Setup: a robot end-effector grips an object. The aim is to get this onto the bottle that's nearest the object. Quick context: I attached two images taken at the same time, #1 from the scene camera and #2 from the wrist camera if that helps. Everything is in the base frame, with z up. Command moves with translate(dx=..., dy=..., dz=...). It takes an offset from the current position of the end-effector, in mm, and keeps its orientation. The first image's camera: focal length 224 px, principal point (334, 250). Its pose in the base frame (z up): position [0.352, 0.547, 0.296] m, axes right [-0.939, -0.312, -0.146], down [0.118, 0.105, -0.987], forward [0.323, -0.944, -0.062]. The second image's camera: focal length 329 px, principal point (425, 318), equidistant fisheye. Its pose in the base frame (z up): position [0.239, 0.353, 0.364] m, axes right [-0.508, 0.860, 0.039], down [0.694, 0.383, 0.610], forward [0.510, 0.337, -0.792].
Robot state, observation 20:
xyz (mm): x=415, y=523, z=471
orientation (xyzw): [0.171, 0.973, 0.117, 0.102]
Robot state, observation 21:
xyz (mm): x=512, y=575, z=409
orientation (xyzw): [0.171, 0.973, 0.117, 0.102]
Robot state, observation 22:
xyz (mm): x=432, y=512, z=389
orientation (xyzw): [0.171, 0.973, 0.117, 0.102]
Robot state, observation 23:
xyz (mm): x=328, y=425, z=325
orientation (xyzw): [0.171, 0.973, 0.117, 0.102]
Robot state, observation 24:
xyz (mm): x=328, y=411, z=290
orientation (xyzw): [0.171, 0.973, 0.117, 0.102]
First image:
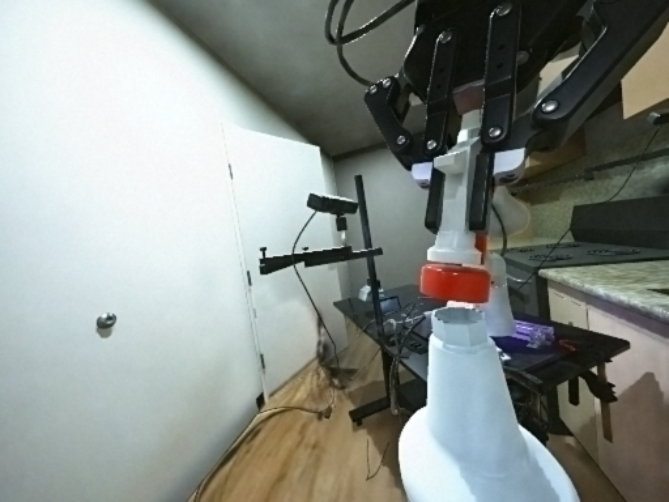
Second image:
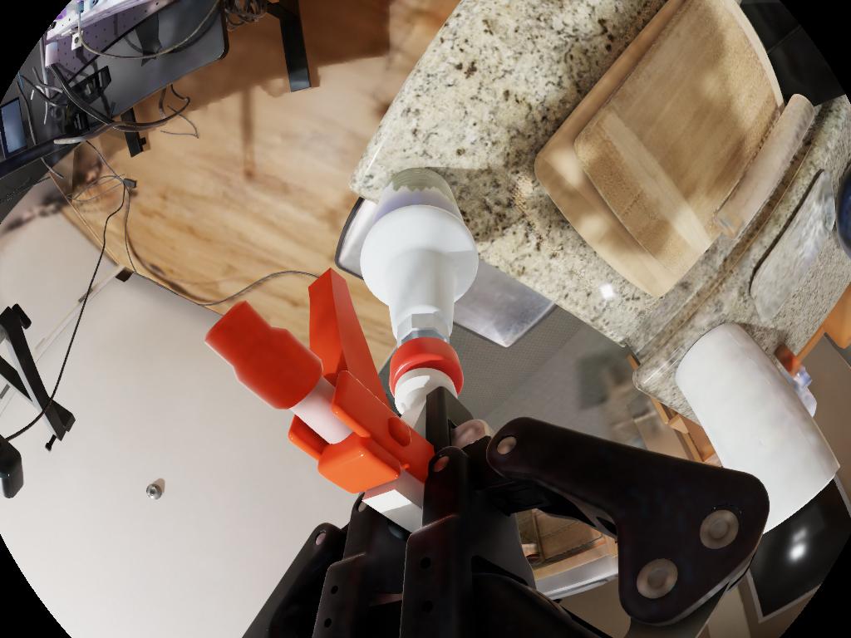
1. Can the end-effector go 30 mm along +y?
translate(dx=0, dy=30, dz=0)
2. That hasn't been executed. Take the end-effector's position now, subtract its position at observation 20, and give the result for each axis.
x=-87, y=-112, z=-181
